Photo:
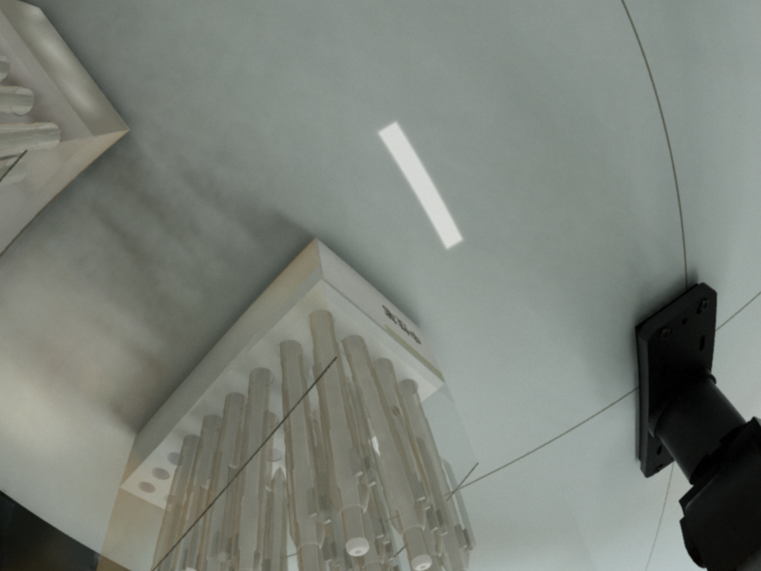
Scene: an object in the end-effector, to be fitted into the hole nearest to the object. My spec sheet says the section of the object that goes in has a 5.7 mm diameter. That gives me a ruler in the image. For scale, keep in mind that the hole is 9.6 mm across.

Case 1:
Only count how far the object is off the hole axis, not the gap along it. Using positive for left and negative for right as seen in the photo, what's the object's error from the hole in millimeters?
-4.0 mm
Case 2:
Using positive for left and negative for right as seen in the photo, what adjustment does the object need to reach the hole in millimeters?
+4.0 mm
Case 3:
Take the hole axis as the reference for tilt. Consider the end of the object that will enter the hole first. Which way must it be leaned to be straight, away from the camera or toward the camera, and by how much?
Toward the camera, 7°
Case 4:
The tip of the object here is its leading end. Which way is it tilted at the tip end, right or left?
right
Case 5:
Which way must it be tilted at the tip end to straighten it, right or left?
left
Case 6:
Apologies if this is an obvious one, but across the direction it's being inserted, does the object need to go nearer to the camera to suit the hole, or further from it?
further
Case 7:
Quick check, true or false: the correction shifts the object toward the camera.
False
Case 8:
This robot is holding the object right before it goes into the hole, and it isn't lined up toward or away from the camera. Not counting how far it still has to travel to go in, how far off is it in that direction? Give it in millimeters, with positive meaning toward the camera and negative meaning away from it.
+4.4 mm
